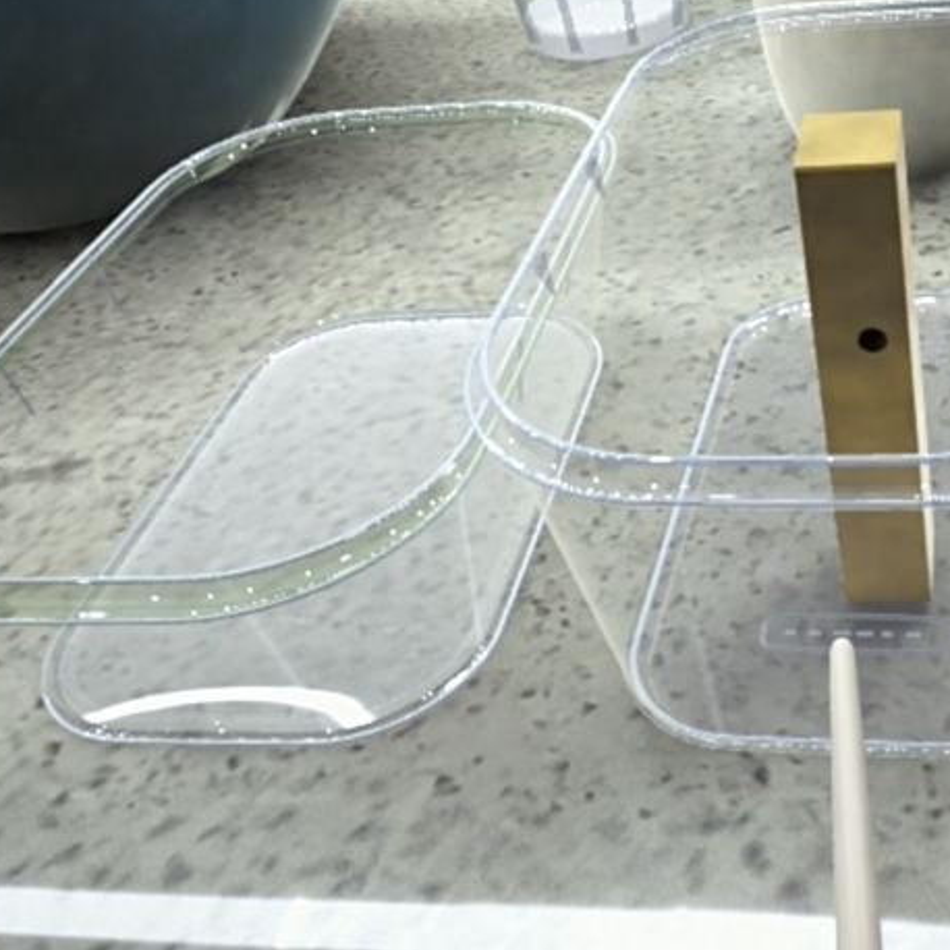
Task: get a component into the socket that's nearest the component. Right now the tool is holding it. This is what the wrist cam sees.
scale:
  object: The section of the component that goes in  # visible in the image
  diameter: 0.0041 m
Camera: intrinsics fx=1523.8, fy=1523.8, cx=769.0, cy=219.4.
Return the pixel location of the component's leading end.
(841, 643)
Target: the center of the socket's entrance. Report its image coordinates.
(872, 340)
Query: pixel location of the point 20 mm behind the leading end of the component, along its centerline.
(847, 746)
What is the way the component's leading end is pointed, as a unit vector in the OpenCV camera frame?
[0.00, -0.43, 0.90]
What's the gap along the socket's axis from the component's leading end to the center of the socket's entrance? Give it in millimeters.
77.7 mm
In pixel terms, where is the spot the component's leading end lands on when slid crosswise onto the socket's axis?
(842, 647)
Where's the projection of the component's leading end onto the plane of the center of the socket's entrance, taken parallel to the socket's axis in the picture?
(872, 336)
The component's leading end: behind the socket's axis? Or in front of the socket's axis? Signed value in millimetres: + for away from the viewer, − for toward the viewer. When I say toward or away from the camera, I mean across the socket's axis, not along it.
-0.8
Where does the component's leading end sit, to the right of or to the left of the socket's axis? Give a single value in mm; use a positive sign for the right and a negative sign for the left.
-0.1
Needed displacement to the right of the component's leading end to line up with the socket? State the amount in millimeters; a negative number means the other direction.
+0.1
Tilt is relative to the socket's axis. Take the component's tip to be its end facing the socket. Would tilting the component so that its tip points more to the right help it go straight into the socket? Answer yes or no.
yes
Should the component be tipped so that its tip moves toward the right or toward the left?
Its tip should move toward the right.
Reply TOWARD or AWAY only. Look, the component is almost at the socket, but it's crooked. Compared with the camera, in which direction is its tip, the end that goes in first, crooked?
AWAY
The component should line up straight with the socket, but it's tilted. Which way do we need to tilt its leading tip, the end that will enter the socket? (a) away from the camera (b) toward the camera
b
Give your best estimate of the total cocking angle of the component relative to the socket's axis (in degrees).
8
